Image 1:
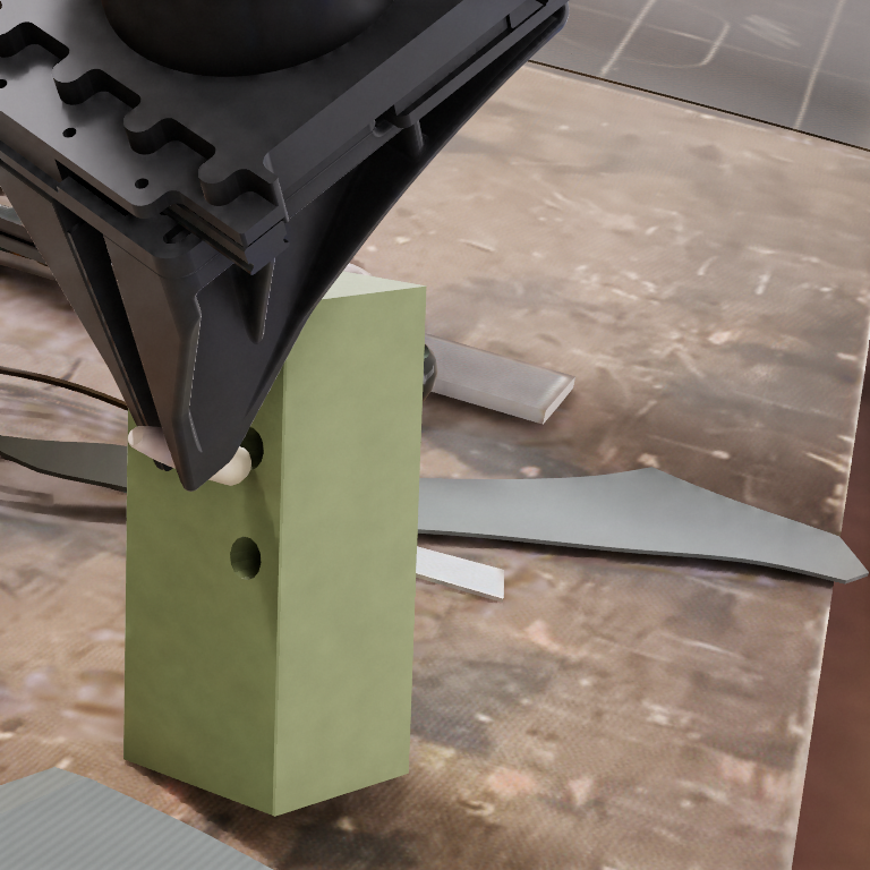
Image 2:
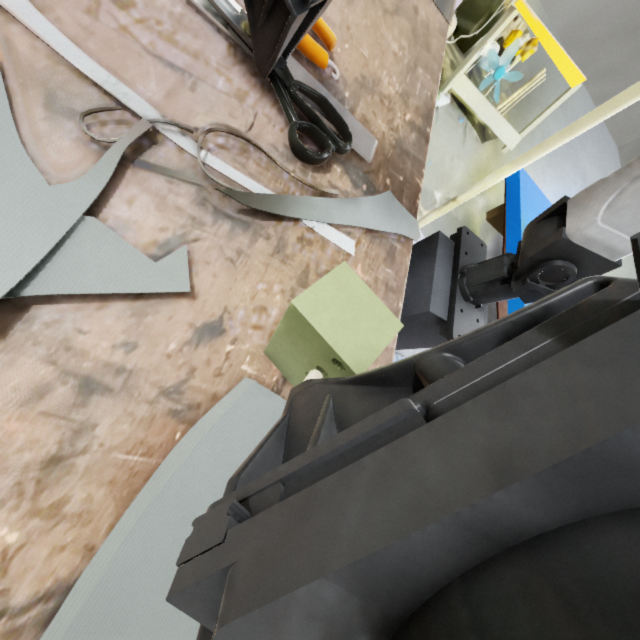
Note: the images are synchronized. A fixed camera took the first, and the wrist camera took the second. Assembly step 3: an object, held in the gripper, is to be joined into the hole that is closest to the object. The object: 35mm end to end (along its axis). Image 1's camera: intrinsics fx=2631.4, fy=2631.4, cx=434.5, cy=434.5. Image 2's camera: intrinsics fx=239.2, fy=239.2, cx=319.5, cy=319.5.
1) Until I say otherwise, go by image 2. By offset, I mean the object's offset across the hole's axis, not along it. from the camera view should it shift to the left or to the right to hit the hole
to the right

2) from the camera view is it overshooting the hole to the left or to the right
to the left

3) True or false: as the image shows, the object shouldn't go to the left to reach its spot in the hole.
True

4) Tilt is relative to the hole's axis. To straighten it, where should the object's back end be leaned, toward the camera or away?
It should be leaned away from the camera.

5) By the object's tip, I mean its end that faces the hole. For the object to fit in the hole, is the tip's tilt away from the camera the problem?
Yes

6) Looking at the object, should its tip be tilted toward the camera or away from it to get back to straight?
toward

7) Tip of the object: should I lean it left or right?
Right.

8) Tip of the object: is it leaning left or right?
Left.

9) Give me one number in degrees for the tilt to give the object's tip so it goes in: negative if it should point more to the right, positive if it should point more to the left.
-9°

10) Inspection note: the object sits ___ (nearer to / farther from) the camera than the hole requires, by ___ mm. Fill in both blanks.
Farther from, 4 mm

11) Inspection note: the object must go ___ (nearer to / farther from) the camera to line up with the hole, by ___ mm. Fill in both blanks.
Nearer to, 4 mm
